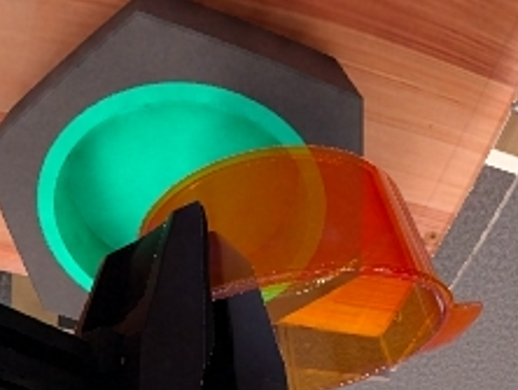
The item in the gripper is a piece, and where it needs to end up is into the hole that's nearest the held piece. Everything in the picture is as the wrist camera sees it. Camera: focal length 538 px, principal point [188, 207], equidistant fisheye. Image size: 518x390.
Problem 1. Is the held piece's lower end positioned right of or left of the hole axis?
right
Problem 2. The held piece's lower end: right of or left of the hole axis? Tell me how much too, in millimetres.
27.3 mm right
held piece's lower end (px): [270, 230]
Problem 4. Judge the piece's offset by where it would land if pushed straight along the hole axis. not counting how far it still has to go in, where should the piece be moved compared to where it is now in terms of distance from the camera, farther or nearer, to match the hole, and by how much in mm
farther, 4.4 mm
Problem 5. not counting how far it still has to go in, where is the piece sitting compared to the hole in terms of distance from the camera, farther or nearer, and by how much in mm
nearer, 4.4 mm
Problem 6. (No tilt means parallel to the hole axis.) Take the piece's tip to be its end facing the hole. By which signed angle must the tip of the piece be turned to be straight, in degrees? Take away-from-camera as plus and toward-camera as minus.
+19°
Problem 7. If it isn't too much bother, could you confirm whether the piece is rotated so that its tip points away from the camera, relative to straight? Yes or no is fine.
No
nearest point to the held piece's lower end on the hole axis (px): [179, 247]
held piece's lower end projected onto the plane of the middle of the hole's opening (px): [265, 204]
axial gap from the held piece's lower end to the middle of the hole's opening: 13.8 mm
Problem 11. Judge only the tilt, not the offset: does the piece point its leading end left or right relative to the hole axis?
left
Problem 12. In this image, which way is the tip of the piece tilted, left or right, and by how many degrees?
Left, 4 degrees
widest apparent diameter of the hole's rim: 256 px
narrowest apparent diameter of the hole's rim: 210 px
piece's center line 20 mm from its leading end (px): [281, 290]
